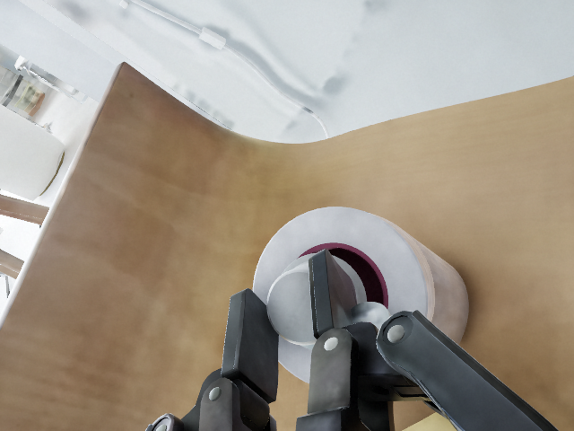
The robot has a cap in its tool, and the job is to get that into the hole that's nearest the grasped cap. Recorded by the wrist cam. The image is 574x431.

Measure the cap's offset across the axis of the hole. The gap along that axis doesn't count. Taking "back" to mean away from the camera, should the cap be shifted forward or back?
forward

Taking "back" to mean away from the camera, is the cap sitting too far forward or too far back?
too far back
